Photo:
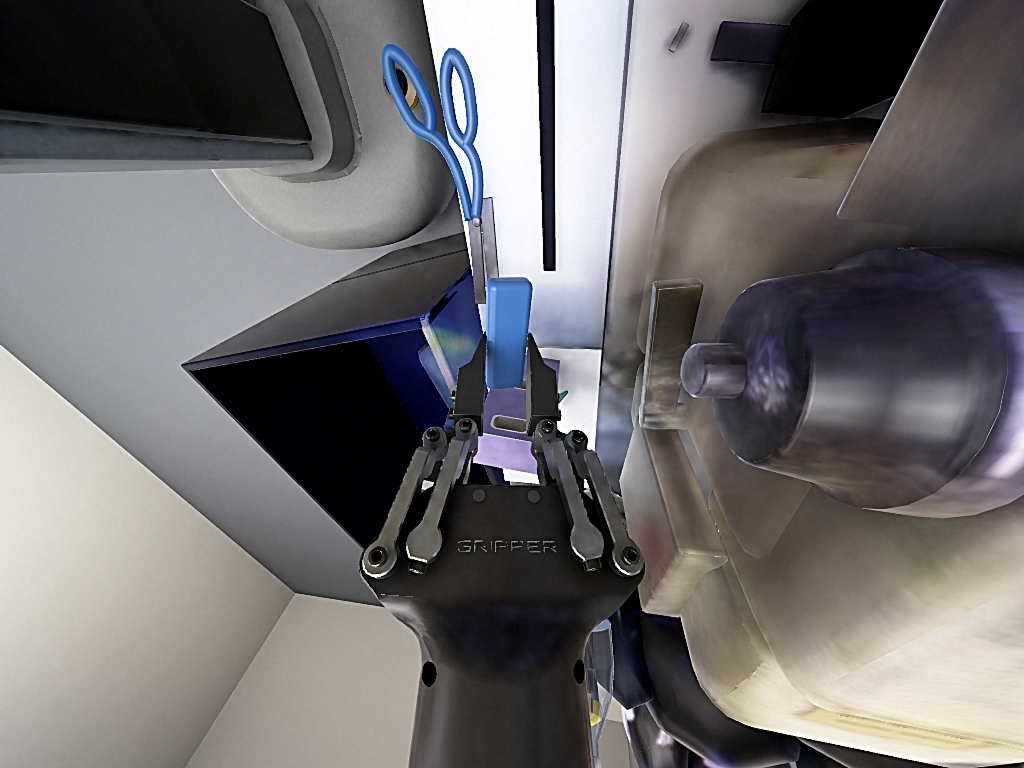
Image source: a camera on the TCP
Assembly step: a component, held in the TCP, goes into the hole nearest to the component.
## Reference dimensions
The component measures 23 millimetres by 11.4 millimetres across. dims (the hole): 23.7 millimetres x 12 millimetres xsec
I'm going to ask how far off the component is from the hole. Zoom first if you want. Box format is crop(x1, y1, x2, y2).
crop(420, 220, 690, 490)
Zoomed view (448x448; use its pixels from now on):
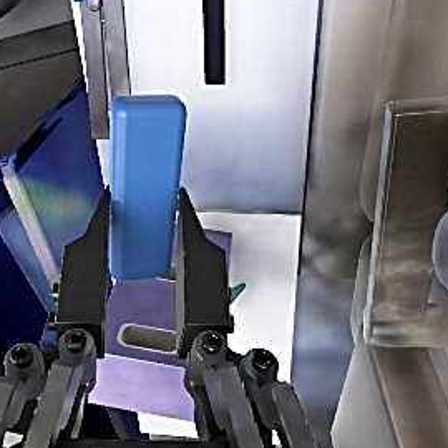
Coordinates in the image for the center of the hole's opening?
[150, 338]
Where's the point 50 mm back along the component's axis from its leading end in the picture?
[147, 153]
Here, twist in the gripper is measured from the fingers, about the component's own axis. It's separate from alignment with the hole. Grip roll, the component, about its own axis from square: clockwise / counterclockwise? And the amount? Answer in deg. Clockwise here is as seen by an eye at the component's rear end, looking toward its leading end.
Counterclockwise, 13°
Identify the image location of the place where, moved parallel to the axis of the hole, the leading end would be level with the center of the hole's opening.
[134, 337]
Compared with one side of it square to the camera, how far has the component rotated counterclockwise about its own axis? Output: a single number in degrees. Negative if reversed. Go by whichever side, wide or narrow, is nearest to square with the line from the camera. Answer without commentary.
+16
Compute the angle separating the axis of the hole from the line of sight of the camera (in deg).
46°
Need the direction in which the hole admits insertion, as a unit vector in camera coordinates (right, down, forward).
[-0.08, 0.79, 0.60]
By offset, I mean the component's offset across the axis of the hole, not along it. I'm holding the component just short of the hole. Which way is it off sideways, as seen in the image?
Left.
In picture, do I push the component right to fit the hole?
Yes
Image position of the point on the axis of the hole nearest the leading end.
[157, 276]
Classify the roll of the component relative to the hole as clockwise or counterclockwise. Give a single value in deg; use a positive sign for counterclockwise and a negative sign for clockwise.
+24
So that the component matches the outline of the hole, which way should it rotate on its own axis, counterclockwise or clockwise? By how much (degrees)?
Clockwise, 24°
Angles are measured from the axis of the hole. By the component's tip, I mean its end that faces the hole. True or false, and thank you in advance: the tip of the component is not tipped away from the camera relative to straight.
False
